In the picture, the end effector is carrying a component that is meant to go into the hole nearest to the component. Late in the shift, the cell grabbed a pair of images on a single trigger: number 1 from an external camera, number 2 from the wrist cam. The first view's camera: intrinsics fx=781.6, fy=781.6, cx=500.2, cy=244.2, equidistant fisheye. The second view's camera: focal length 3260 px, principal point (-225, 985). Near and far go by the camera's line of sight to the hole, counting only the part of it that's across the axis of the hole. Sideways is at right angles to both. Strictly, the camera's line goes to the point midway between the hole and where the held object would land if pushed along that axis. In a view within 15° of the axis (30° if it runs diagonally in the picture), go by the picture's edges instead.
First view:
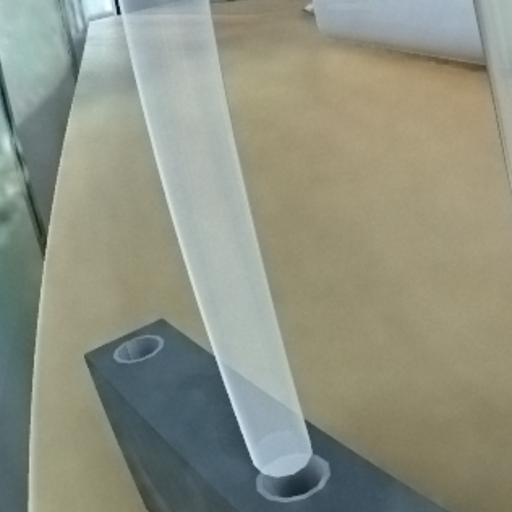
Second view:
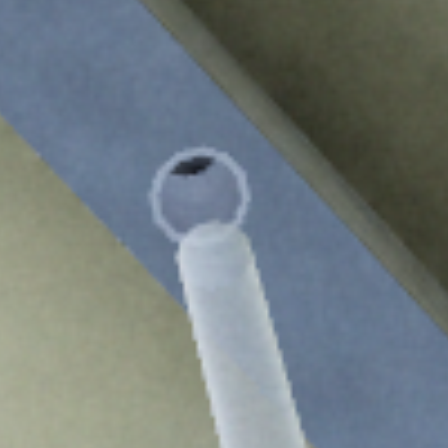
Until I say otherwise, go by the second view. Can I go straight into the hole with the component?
Not yet. Swing the component's rear end 4° left and 12° up in the image, pivoting on its leading end. Shift the component 1.0 mm left and 3.4 mm up in the image. Then push it straight in.
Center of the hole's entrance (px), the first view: (292, 476)
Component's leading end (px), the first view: (282, 453)
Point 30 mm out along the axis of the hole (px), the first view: (217, 204)
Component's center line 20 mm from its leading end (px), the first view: (232, 290)
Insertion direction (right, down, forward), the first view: [0.10, 0.91, 0.39]
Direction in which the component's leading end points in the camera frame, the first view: [0.02, 0.82, 0.58]
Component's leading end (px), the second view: (213, 255)
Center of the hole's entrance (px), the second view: (199, 197)
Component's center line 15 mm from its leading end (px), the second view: (235, 341)
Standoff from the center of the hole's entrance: 5.8 mm
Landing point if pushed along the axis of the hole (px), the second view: (210, 239)
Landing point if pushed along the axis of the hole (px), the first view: (296, 497)
